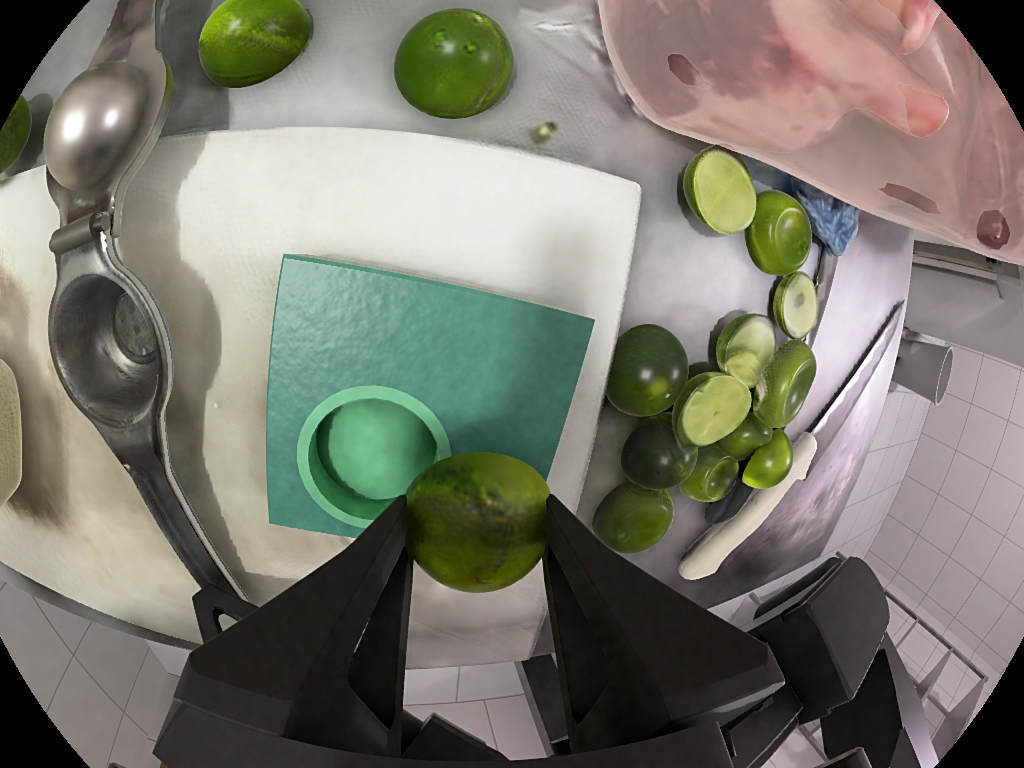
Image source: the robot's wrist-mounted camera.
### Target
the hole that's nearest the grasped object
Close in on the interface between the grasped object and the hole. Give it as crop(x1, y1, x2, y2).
crop(260, 280, 730, 750)
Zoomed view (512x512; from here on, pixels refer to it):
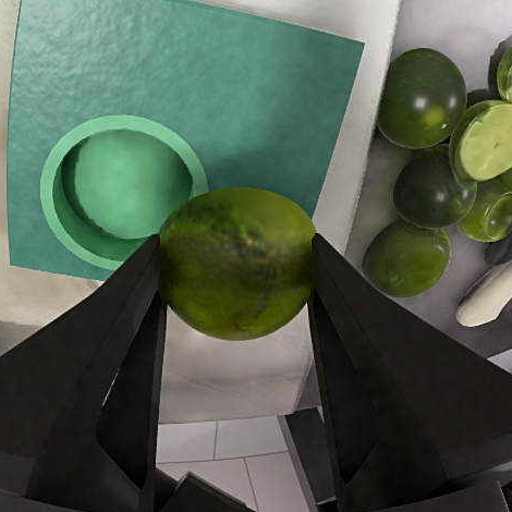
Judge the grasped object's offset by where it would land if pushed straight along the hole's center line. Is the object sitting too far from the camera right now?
Yes
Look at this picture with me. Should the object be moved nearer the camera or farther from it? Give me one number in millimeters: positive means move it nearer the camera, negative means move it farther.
+5.9 mm
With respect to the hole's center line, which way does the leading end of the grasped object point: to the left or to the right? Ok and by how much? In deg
right, 7°
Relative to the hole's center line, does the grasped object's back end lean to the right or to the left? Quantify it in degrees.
left, 7°
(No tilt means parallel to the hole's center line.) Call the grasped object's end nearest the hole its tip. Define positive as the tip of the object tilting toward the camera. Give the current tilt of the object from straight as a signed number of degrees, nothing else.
6
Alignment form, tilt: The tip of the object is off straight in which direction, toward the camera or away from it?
The tip is off straight by 6° toward the camera.
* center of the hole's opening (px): (123, 200)
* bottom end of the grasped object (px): (236, 256)
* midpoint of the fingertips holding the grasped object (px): (235, 252)
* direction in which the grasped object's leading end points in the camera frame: [-0.12, -0.40, 0.91]
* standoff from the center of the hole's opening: 24.7 mm
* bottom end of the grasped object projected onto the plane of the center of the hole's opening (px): (223, 211)
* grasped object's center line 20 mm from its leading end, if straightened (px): (251, 306)
